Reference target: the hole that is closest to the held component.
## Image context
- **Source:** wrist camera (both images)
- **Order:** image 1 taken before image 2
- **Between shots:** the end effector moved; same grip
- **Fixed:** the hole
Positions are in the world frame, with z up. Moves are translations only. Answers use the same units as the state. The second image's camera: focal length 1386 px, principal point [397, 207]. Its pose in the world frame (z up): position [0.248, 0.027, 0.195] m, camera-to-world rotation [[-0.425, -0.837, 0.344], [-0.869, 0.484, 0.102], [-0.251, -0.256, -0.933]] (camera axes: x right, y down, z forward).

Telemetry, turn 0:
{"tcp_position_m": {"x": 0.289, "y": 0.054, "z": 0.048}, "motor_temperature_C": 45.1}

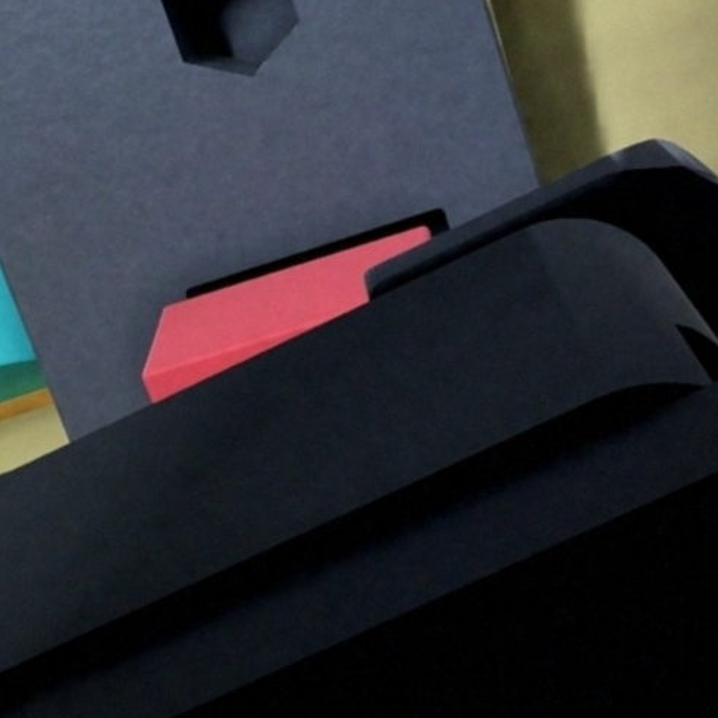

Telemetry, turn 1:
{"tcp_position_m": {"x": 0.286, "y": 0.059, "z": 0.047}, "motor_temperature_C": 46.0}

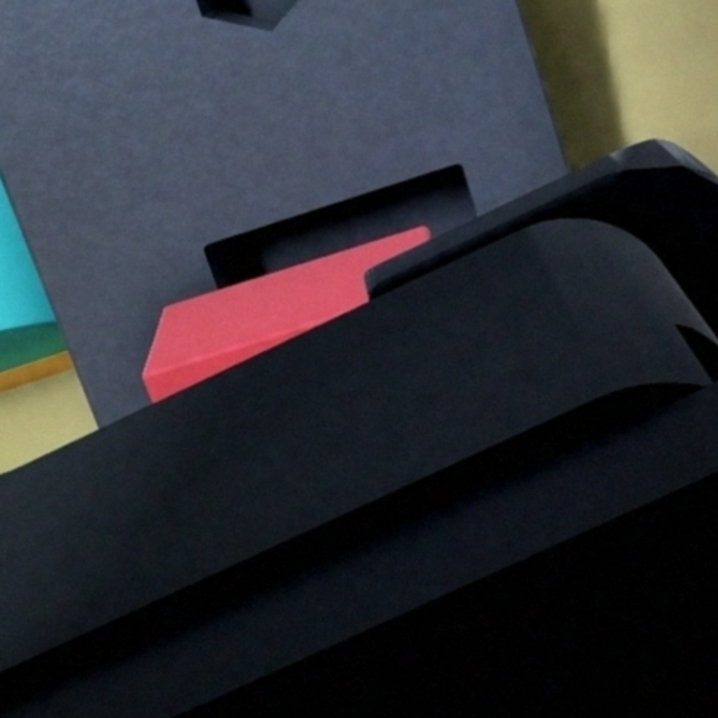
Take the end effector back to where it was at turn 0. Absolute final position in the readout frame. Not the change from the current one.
{"x": 0.289, "y": 0.054, "z": 0.048}
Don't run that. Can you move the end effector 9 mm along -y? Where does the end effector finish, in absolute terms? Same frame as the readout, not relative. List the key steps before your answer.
Now at {"x": 0.286, "y": 0.059, "z": 0.047}
Move by {"x": 0.000, "y": -0.009, "z": 0.000}
x: 0.286 + 0.000 = 0.286
y: 0.059 - 0.009 = 0.050
z: 0.047 + 0.000 = 0.047
So: {"x": 0.286, "y": 0.050, "z": 0.047}
